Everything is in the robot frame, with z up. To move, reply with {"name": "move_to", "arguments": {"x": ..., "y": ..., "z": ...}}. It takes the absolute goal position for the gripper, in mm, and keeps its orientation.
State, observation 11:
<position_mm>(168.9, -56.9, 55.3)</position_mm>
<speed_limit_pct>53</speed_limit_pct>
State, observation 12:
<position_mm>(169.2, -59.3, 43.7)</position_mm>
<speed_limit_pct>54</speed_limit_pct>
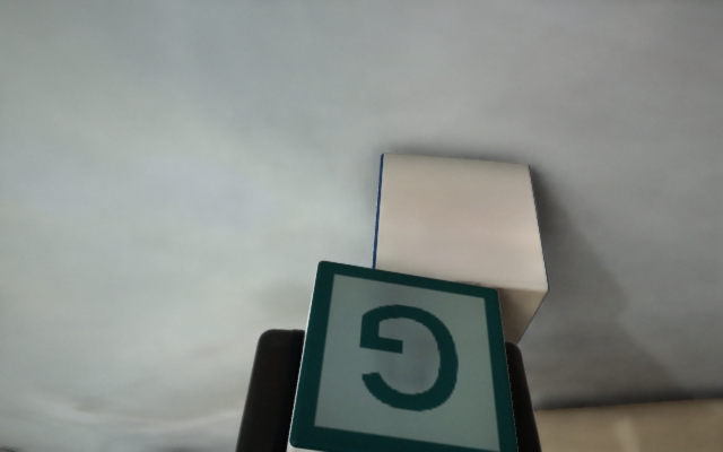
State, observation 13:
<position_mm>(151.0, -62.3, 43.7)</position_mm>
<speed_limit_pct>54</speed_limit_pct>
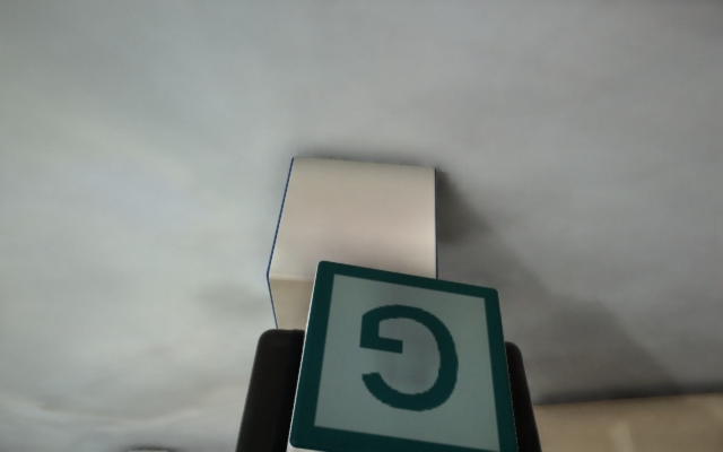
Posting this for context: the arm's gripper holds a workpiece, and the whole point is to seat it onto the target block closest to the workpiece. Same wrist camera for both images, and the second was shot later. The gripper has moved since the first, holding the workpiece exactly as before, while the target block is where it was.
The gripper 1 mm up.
{"name": "move_to", "arguments": {"x": 151.0, "y": -62.3, "z": 44.7}}
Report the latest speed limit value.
54%
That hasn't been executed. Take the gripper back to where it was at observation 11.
{"name": "move_to", "arguments": {"x": 168.9, "y": -56.9, "z": 55.3}}
